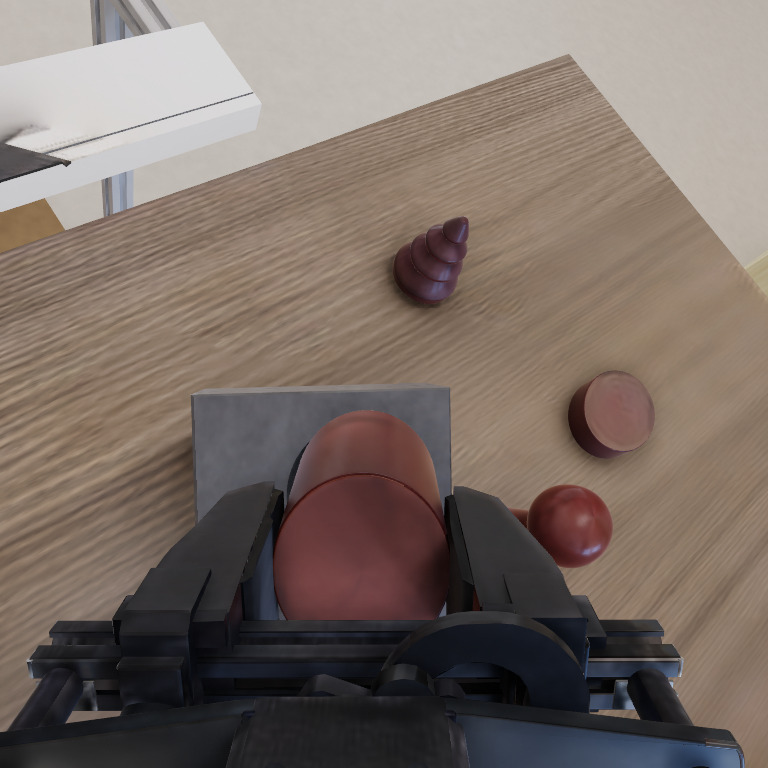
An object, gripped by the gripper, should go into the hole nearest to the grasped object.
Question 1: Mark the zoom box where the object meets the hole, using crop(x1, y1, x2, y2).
crop(180, 280, 480, 580)
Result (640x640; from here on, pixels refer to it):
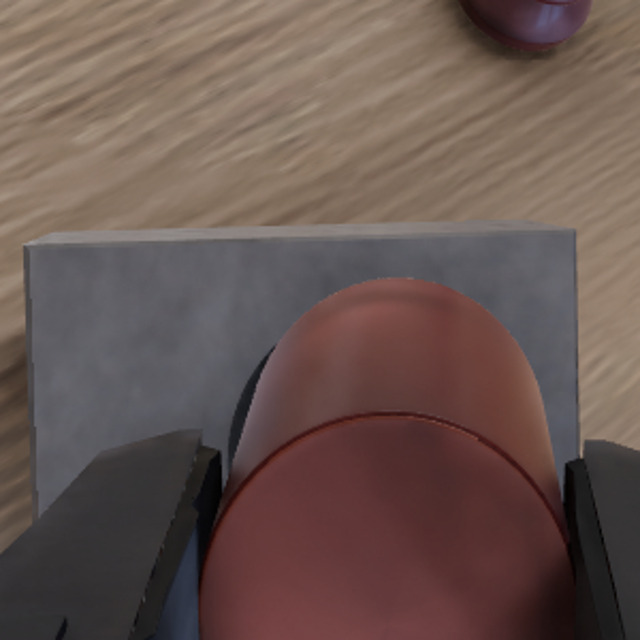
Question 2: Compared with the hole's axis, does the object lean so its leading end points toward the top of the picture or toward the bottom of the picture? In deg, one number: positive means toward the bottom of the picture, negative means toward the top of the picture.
-13
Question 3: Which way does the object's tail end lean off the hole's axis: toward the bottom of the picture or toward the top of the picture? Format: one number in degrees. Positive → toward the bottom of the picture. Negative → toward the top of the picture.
+13
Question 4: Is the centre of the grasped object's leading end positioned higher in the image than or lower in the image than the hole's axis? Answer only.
Higher
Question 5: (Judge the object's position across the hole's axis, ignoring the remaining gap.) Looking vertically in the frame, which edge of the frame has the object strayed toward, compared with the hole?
The top edge
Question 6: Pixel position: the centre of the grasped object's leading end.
(397, 442)
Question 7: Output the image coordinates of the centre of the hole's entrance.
(358, 459)
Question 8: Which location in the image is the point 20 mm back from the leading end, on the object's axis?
(396, 519)
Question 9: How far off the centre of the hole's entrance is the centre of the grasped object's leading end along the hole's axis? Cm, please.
Can't tell exactly from nearly end-on: probably 2.20 to 4.30 cm. A look from the side would settle it.
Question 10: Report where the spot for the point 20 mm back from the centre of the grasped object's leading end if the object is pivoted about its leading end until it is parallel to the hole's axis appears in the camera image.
(421, 479)
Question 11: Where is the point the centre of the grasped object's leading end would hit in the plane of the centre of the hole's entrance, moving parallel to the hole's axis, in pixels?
(370, 399)
